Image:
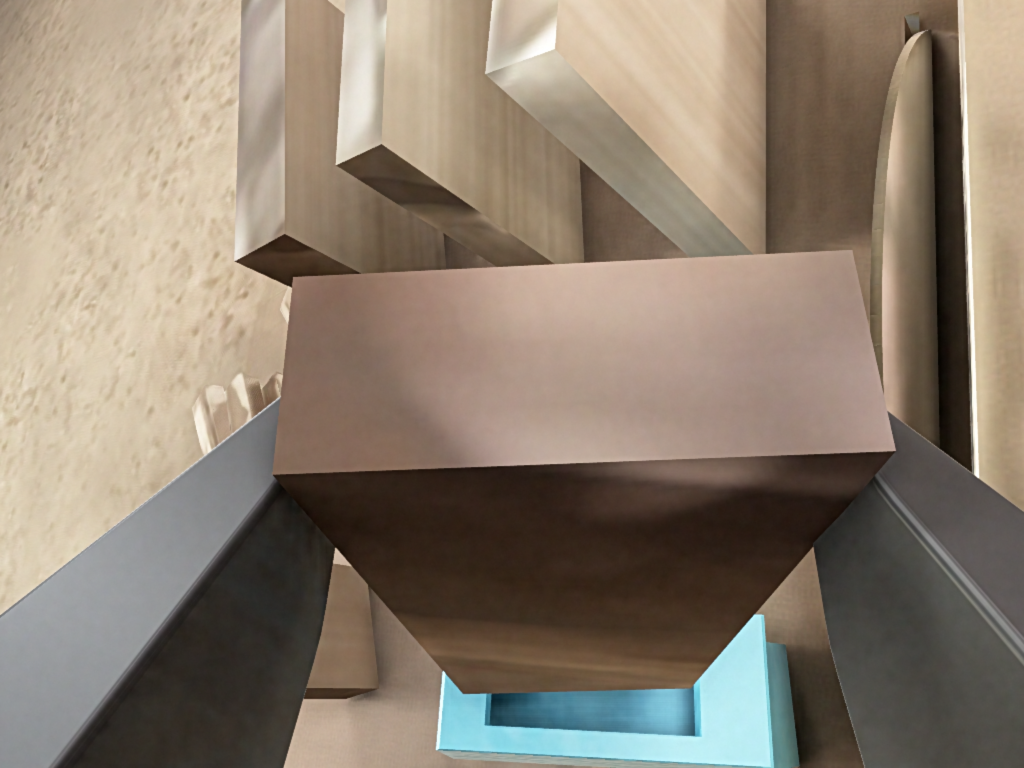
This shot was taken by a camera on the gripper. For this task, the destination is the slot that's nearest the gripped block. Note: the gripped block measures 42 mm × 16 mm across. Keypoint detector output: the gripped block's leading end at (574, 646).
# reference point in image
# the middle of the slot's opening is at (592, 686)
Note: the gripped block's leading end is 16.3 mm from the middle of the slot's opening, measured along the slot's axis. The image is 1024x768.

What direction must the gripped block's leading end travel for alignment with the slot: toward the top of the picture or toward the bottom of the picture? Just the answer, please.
down

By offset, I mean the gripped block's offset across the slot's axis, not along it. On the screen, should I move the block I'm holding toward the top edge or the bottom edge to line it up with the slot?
bottom

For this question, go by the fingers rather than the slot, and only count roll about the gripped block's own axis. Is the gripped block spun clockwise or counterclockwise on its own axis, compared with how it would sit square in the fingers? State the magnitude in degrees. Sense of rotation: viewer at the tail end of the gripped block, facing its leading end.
counterclockwise, 3°

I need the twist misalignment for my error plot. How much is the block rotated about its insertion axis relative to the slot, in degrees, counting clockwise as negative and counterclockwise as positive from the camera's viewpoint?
4°

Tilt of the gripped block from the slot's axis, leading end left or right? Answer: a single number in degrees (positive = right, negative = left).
0

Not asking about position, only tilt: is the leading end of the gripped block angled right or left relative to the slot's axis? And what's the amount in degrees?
0°
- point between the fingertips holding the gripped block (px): (554, 443)
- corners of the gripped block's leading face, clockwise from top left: (463, 607), (682, 600), (690, 688), (463, 694)
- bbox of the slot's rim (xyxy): [484, 639, 701, 736]
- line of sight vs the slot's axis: 7°
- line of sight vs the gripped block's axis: 10°
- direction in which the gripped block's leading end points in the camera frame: [0.06, 0.44, 0.90]
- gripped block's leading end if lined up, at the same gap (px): (593, 674)
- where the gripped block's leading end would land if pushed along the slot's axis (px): (574, 660)
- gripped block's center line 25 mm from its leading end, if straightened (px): (573, 620)
